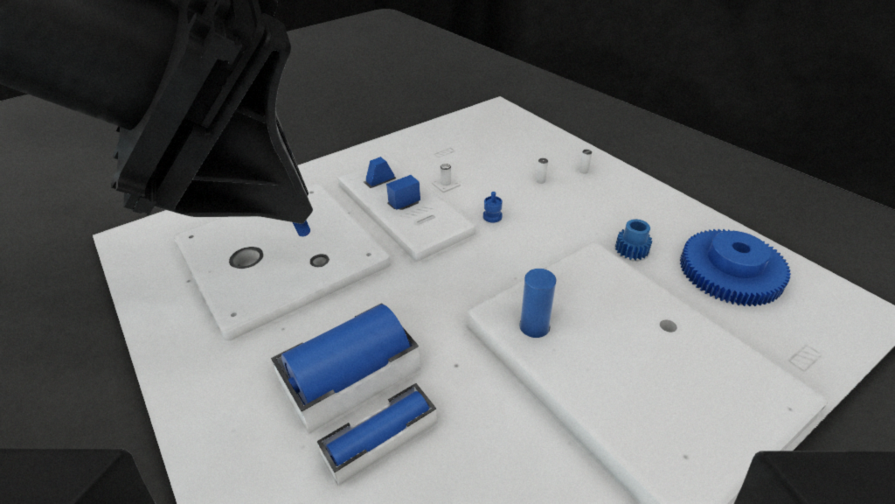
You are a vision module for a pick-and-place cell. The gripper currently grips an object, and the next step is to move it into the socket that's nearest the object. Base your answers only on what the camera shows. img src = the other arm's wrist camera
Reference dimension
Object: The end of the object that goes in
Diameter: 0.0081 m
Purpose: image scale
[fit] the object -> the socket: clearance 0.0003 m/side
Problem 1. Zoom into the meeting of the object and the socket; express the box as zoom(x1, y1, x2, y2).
zoom(260, 200, 360, 300)
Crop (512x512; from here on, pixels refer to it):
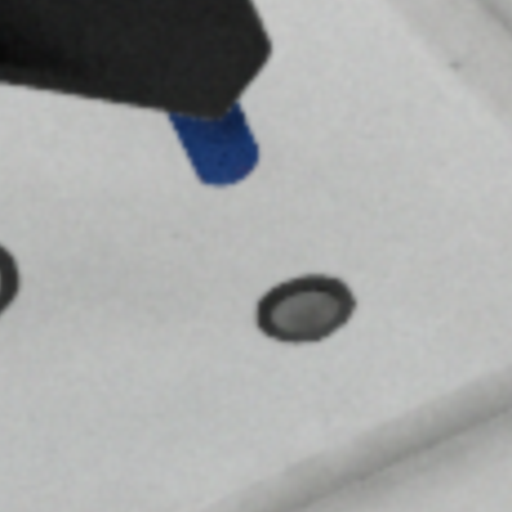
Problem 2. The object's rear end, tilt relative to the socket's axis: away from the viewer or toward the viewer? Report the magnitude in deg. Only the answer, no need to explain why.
Toward, 10°
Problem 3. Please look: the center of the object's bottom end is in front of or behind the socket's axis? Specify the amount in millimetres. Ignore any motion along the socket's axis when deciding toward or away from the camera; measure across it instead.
In front, 1.3 mm
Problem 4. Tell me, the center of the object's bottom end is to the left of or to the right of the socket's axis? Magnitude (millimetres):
Left, 5.0 mm
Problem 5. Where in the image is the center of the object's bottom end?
[227, 161]
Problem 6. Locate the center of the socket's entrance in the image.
[305, 308]
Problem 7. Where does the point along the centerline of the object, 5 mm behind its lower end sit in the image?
[215, 134]
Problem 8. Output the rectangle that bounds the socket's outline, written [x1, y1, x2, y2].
[270, 285, 339, 331]
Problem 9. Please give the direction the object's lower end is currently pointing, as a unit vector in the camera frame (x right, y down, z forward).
[0.07, 0.61, 0.79]
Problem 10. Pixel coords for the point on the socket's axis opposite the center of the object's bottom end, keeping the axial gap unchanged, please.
[266, 146]
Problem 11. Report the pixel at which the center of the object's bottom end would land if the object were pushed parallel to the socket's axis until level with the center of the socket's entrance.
[267, 324]
